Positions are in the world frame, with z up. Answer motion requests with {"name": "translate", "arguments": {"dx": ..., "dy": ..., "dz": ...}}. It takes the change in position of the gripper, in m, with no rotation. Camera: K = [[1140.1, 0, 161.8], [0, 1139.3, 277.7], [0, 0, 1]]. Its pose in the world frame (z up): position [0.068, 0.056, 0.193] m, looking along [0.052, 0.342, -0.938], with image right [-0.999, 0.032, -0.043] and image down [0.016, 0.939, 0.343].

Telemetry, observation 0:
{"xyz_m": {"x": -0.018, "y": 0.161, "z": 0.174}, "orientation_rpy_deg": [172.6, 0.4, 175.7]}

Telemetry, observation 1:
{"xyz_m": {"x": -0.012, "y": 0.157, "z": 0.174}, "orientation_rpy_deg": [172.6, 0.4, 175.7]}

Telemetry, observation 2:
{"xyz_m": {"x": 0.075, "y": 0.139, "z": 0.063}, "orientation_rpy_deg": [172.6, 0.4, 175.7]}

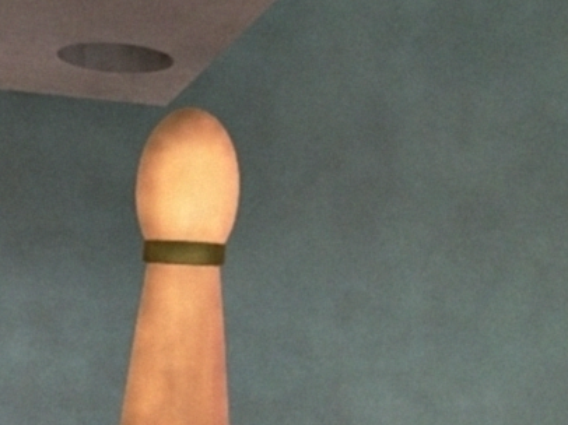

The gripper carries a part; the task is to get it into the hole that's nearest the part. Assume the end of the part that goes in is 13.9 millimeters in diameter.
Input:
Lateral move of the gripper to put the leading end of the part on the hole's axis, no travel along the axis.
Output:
{"name": "translate", "arguments": {"dx": 0.011, "dy": 0.002, "dz": -0.006}}
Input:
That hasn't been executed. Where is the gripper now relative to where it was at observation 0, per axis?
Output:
{"x": 0.093, "y": -0.022, "z": -0.111}
